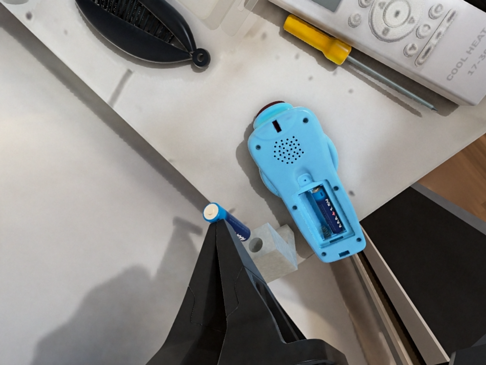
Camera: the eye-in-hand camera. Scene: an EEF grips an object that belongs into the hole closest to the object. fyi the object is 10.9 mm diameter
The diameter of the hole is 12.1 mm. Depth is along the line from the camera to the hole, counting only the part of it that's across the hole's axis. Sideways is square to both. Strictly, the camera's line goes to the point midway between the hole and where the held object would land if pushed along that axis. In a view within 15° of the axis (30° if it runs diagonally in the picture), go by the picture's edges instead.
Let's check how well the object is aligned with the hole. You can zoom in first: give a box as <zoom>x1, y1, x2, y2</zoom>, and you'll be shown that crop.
<zoom>180, 180, 280, 280</zoom>
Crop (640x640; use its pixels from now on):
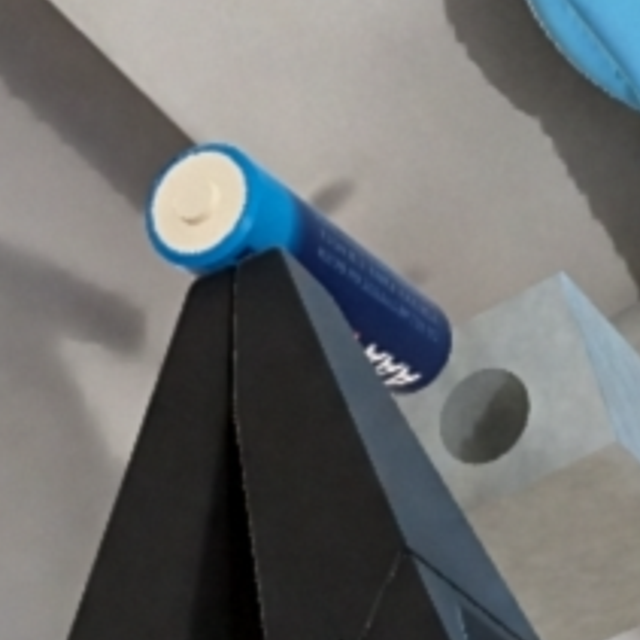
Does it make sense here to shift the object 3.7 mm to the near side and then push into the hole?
Not yet. That move goes the wrong way. Tilt the object's back end 3 degrees toward the top of the picture and 13 degrees to the far side, pivoting on its leading end. Shift the object 3.7 mm to the far side. Then slide it straight in.
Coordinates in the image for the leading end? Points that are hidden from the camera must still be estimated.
(407, 345)
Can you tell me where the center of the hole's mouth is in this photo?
(484, 415)
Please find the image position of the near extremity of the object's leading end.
(442, 375)
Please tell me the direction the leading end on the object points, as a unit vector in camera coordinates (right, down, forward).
[0.38, 0.43, 0.81]
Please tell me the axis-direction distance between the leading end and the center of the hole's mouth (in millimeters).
23.1 mm
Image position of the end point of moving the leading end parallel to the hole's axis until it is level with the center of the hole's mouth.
(504, 431)
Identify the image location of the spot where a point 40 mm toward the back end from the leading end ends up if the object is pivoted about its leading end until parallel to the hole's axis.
(189, 153)
